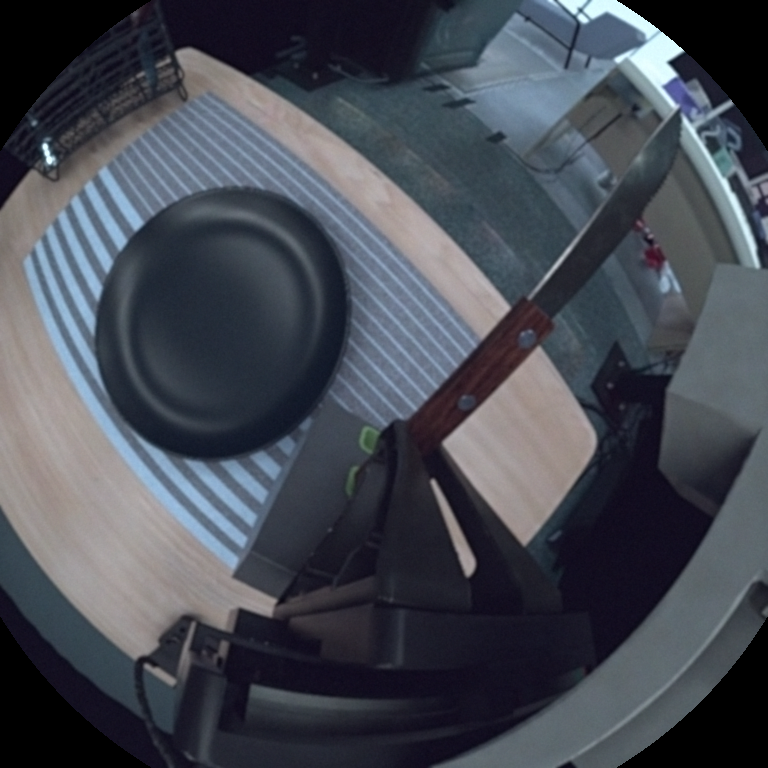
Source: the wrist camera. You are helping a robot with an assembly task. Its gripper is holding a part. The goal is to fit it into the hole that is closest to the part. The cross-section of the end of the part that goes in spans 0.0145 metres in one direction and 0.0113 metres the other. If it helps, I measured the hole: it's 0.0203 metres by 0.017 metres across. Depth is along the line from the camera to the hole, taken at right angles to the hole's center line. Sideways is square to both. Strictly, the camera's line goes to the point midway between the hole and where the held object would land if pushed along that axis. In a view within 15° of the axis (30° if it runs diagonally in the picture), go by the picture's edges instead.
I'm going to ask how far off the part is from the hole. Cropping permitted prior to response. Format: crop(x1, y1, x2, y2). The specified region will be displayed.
crop(290, 380, 460, 550)
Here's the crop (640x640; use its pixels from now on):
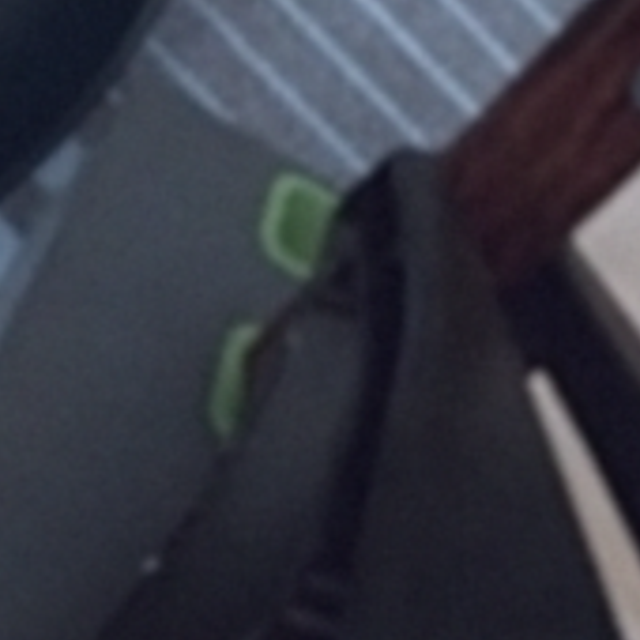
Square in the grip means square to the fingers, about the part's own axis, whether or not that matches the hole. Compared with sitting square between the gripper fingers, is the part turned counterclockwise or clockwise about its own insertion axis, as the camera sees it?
Counterclockwise
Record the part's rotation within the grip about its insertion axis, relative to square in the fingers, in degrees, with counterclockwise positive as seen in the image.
+5°
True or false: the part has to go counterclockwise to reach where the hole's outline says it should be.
False.
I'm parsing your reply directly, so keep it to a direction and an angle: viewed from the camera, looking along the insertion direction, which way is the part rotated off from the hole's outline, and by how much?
counterclockwise 13°
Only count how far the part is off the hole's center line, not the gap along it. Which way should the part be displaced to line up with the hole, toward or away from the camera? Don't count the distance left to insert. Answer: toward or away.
away
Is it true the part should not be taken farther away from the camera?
No
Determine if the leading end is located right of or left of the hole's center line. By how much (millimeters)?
2.6 mm left
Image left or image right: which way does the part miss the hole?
Image left
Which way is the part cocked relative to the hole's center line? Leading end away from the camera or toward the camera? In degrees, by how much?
4° away
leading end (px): (288, 399)
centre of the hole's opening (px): (304, 413)
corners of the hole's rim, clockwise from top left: (247, 330), (378, 401), (363, 499), (220, 426)
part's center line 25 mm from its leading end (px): (409, 287)
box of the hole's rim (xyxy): [220, 330, 378, 499]
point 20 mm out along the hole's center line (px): (394, 324)
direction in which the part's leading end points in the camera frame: [-0.54, 0.67, 0.52]
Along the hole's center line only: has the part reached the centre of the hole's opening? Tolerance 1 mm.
no
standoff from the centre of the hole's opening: 6.5 mm
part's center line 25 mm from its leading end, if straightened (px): (410, 273)
